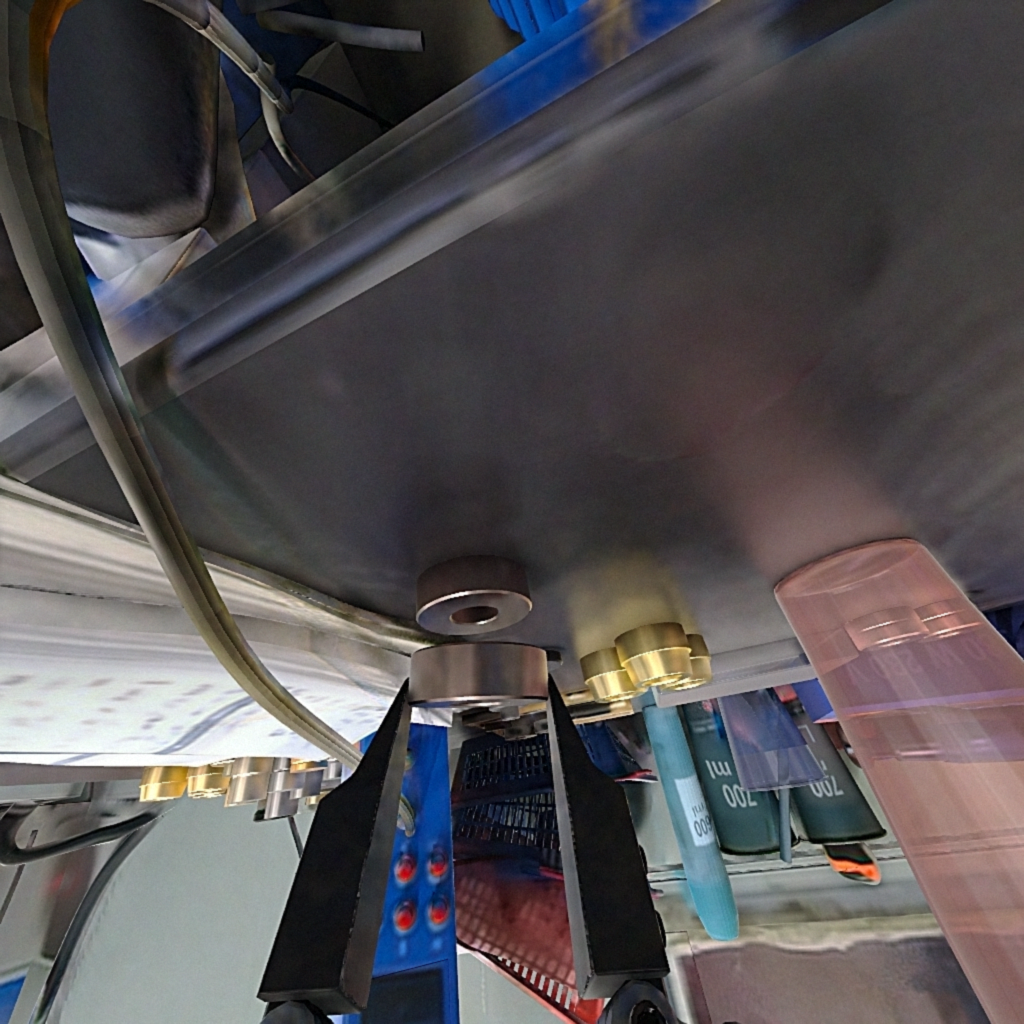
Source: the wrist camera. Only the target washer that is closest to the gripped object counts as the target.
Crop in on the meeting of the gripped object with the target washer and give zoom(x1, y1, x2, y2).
zoom(330, 490, 600, 760)
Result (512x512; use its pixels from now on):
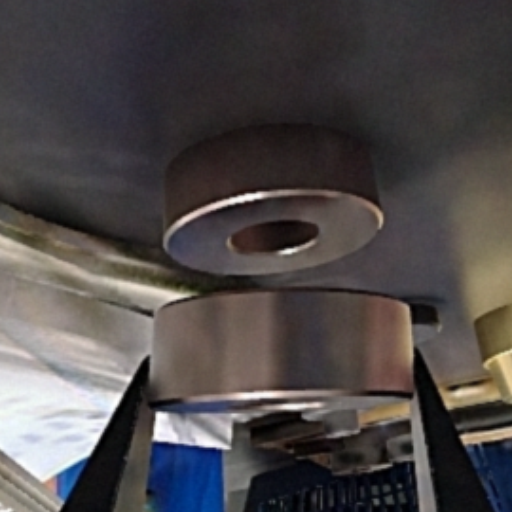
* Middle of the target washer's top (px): x=275, y=239
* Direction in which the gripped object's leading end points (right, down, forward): [-0.04, -0.88, 0.48]
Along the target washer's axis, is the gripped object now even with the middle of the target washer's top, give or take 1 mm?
No
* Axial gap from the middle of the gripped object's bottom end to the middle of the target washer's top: 16 mm
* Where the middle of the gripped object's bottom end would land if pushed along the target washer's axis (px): x=274, y=216
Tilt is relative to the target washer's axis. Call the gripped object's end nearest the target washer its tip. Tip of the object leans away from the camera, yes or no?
No
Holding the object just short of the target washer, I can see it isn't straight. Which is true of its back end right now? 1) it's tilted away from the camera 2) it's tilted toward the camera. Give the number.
1
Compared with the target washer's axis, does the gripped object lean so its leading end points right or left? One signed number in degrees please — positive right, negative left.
6
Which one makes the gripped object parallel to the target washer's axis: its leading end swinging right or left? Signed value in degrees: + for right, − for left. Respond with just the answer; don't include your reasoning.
-6
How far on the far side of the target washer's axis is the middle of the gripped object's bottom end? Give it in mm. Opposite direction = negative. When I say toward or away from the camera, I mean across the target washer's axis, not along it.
-11
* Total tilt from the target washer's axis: 8°
